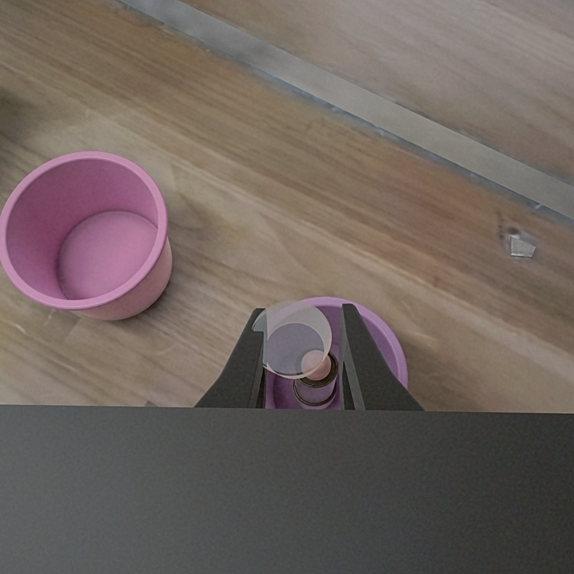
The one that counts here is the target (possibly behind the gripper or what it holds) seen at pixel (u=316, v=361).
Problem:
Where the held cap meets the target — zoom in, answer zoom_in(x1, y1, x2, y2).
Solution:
zoom_in(250, 290, 350, 390)
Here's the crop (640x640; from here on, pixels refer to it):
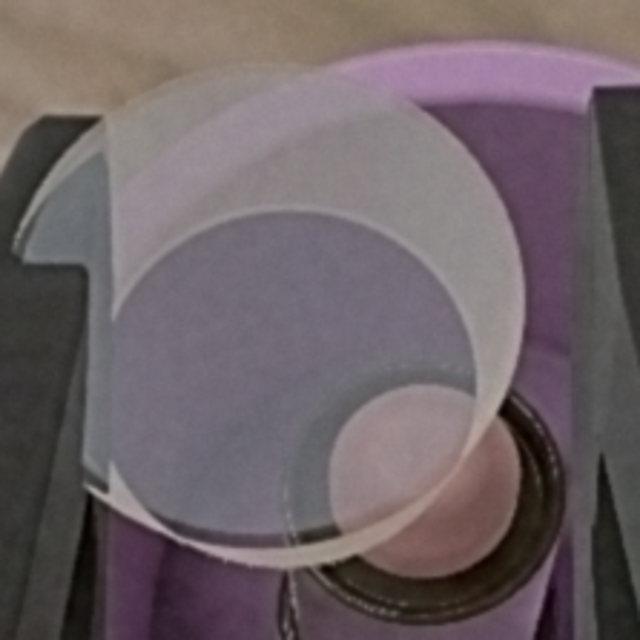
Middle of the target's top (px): [425, 457]
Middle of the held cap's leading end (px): [286, 387]
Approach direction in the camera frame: [0.02, 0.31, 0.95]
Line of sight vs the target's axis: 11°
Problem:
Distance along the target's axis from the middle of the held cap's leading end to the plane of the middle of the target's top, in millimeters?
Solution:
Hard to tell from nearly end-on: roughly 1 to 24 mm. A look from the side would settle it.
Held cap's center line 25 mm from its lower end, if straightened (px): [282, 276]
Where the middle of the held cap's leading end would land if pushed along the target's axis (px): [287, 409]
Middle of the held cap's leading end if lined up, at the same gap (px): [428, 436]
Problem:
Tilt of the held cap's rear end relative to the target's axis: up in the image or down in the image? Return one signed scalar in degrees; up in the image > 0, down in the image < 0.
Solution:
-9
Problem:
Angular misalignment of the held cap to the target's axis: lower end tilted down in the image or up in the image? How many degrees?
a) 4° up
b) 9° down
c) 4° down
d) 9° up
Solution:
d
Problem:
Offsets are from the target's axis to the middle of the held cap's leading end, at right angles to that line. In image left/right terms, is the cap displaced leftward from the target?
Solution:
Yes
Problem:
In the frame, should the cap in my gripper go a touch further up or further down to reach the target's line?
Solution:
down
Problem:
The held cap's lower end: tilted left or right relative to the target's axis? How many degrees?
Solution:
0°
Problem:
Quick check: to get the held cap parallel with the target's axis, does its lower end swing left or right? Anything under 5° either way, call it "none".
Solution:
none
